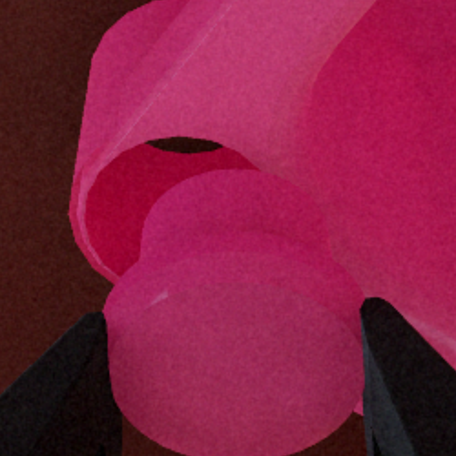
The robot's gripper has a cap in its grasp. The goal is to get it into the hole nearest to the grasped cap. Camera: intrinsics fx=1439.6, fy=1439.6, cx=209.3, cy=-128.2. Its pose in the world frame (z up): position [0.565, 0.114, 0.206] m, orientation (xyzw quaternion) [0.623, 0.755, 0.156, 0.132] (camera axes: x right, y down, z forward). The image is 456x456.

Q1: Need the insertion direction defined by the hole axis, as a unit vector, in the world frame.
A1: [0.00, 0.00, -1.00]
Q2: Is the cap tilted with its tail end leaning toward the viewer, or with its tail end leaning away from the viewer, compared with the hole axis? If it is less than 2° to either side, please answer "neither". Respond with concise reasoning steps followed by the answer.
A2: If it were straight, the cap would be seen about 38° from end-on
It's seen about 44° from end-on
Its tail end leans 44 - 38 = 6° away from the viewer, so its leading end points toward the viewer
Answer: Away
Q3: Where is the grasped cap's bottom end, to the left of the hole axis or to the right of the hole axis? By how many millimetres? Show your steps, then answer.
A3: Leading end at (235, 241), hole at (181, 218)
Gap along the axis ≈ 7.2 mm
Pushed straight in, it lands at (234, 203)
Its miss has a component of 53.0 px to the right
Scale that way ≈ 8.18 px/mm
Offset = 53.0 / 8.18 = 6.5 mm
Answer: Right, 6.5 mm
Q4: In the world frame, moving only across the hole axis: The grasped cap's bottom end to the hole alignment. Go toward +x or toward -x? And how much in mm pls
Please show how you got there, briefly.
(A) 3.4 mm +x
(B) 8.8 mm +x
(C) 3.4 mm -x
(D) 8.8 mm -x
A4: Move to the right ≈ -6.5 mm, along [-0.18, 0.98, 0.00]
Move away from the viewer ≈ 2.3 mm, along [0.98, 0.18, 0.00]
x: -6.5 × -0.18 + 2.3 × 0.98 = 3.4 mm
Answer: A
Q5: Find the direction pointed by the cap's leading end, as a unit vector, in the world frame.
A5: [-0.10, -0.02, -1.00]
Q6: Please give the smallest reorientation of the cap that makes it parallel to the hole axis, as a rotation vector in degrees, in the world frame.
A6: [1, -5, 0]
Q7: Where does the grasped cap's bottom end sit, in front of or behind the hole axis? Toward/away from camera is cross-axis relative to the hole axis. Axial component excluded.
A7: In front
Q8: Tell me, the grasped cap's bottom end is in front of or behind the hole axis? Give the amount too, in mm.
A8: In front, 2.3 mm
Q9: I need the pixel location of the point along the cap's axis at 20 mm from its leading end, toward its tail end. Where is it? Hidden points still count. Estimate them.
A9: (236, 376)
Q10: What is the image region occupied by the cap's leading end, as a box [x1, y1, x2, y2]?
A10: [141, 169, 328, 308]
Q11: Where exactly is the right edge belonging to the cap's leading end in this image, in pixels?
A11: (329, 242)
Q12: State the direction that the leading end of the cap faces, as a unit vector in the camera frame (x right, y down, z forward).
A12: [0.01, -0.49, 0.87]
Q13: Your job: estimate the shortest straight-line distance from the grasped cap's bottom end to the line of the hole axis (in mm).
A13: 6.9 mm
